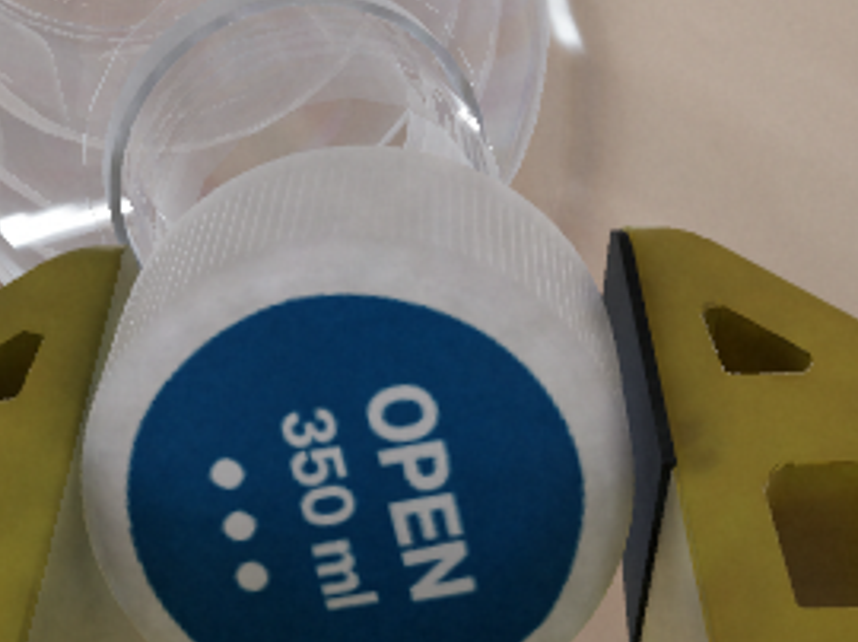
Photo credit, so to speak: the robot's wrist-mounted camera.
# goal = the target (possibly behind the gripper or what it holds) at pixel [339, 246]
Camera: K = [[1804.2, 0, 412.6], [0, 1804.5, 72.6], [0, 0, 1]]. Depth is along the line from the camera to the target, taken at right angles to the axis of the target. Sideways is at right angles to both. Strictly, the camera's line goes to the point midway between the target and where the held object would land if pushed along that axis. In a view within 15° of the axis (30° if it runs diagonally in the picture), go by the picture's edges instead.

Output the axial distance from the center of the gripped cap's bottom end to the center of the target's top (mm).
20.2 mm

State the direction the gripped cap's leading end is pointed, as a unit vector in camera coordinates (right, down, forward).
[0.01, -0.29, 0.96]

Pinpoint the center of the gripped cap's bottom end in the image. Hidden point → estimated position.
(366, 379)

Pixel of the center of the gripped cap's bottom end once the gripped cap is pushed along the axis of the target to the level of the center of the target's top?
(301, 248)

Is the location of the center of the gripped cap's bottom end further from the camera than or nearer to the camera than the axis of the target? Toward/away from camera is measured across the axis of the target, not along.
Nearer

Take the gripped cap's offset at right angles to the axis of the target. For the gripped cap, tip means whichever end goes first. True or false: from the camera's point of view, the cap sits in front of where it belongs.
True

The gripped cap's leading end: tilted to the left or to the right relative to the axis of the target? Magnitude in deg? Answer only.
Right, 13 degrees

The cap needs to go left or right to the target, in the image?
Right

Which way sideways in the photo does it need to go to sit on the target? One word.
right

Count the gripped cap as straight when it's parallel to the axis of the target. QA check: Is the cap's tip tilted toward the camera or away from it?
The tip is tilted 8° away from the camera.
